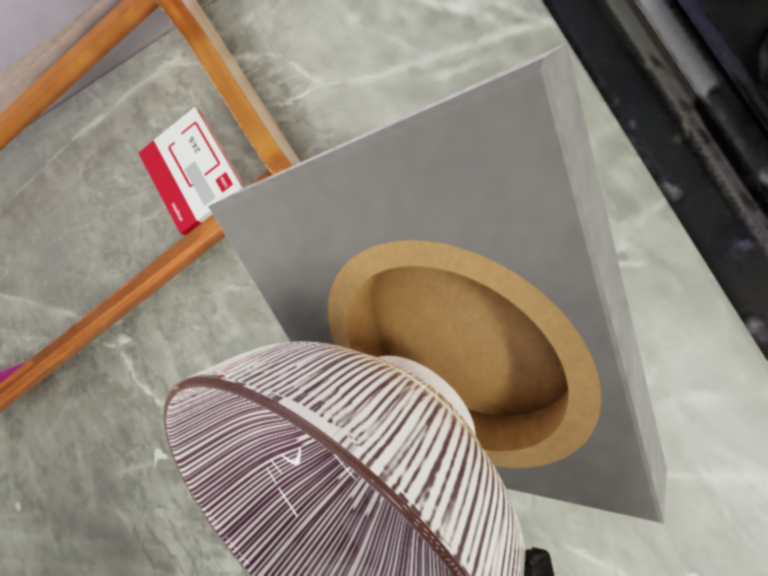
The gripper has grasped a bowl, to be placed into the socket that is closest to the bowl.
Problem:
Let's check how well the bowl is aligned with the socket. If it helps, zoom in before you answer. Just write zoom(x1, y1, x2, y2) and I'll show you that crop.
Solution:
zoom(270, 136, 710, 576)
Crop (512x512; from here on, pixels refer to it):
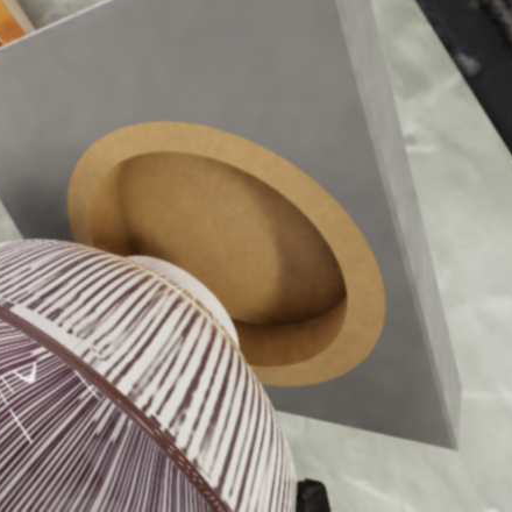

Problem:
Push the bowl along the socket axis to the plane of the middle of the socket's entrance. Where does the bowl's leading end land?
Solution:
[170, 313]

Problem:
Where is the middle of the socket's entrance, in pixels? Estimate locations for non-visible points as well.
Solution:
[201, 269]

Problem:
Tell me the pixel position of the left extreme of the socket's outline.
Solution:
[91, 198]

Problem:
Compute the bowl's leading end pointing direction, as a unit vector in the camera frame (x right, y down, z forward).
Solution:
[0.54, -0.44, 0.72]

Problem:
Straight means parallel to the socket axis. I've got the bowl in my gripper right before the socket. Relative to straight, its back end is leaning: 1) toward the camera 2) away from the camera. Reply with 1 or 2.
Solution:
1

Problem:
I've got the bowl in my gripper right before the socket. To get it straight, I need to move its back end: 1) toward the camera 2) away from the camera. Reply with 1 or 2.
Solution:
2

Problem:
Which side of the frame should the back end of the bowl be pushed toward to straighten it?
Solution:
Right

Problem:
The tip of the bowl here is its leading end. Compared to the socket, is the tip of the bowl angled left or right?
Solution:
Right.

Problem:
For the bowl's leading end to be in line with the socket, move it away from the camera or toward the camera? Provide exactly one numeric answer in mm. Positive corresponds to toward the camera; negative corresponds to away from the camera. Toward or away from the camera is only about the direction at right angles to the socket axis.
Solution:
27.3

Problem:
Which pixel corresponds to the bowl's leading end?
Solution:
[165, 320]

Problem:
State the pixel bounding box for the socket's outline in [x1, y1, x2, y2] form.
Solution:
[89, 151, 347, 366]

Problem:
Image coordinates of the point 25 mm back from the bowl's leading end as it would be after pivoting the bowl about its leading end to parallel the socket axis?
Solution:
[125, 385]

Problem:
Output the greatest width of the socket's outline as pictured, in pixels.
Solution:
284 px

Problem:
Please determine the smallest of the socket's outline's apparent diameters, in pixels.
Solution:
179 px
